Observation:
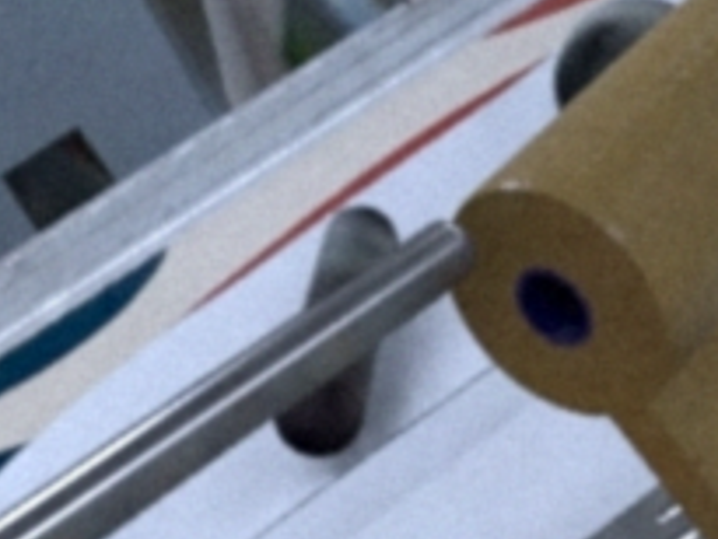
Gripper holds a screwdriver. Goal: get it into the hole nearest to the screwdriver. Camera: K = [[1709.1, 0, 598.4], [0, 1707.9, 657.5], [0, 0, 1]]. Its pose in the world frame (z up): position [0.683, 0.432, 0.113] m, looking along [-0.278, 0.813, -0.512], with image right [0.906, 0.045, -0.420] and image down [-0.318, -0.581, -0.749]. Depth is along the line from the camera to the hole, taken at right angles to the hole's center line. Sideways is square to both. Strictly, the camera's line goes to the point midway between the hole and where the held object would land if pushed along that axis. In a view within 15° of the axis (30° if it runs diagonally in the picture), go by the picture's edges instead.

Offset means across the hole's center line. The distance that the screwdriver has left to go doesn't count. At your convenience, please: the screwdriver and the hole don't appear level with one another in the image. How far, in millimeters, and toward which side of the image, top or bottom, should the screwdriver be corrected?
Toward the bottom, 7.3 mm
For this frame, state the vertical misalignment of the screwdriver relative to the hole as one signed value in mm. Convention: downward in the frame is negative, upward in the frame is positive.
+7.3 mm
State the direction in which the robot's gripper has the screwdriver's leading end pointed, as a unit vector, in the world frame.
[0.56, 0.82, -0.10]
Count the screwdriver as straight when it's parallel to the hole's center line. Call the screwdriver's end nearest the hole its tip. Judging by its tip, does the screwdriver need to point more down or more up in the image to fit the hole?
up
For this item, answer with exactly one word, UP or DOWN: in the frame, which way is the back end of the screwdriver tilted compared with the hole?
UP
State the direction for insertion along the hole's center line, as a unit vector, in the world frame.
[0.53, 0.85, 0.00]
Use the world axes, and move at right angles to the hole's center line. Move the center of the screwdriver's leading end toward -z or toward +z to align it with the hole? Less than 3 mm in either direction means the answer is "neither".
-z
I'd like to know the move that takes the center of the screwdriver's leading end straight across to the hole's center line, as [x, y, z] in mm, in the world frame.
[2.7, -1.7, -6.6]
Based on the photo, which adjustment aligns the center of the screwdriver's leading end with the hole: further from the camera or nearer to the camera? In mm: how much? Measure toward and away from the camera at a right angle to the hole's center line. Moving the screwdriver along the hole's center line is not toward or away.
Nearer, 0.3 mm
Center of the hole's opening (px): [553, 308]
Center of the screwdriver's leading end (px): [457, 245]
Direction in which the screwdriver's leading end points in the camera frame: [0.59, -0.58, 0.57]
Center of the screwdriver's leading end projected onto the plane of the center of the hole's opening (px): [475, 228]
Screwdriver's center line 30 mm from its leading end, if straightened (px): [156, 526]
